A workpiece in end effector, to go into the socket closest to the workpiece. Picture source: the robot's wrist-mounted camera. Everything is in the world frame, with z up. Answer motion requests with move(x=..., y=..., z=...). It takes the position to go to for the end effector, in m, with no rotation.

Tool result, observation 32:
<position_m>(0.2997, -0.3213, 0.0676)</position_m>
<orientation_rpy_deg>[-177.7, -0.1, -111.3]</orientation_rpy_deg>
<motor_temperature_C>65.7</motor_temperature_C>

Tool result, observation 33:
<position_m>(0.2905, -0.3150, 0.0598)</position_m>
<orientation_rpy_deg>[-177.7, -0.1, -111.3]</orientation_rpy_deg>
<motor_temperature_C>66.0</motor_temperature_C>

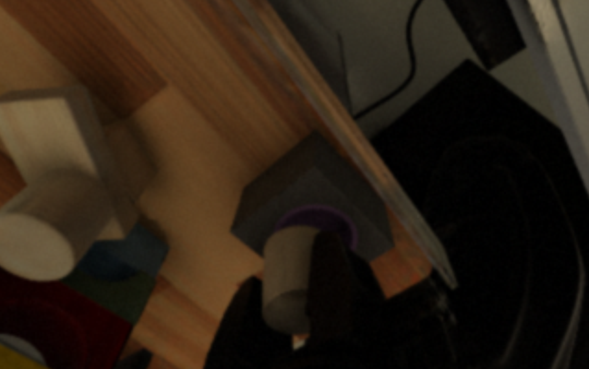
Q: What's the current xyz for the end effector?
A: (0.2905, -0.3150, 0.0598)

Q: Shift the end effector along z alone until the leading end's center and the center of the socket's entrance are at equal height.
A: move(x=0.2905, y=-0.3150, z=0.0490)

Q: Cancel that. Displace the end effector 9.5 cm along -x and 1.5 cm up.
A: move(x=0.1955, y=-0.3150, z=0.0748)

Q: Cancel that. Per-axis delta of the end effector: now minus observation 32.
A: (-0.0092, 0.0063, -0.0078)
